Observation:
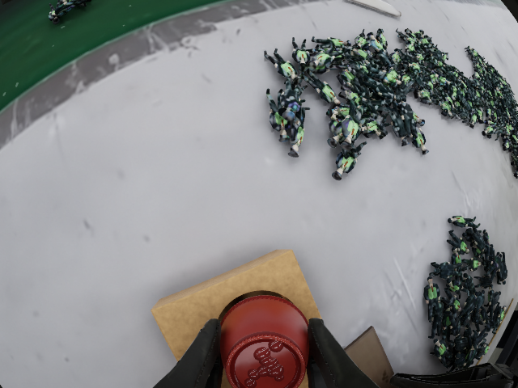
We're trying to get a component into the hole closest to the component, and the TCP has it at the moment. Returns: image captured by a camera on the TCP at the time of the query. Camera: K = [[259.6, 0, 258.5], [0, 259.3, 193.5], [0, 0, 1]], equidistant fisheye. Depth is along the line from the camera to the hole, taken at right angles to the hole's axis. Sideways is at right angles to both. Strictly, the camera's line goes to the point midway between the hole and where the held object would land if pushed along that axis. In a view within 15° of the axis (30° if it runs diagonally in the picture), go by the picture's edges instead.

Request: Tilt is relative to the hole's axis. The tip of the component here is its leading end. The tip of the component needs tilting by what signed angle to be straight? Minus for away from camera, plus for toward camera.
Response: +7°
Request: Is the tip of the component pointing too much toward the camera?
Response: No
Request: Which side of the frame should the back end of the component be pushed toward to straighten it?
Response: Right
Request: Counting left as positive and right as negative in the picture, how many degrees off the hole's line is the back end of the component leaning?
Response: 11°
